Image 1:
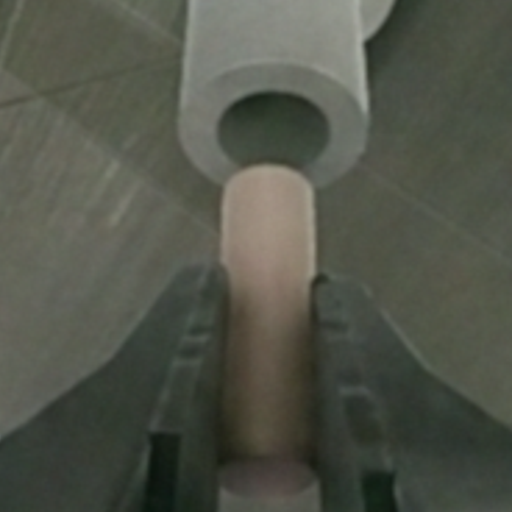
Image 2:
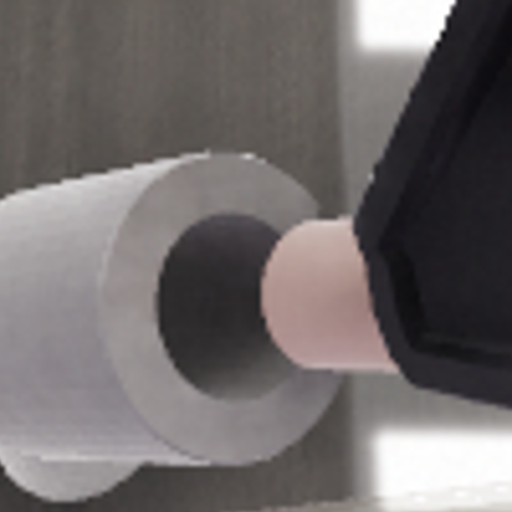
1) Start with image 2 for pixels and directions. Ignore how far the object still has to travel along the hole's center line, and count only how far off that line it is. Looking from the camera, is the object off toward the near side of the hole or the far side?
Near side
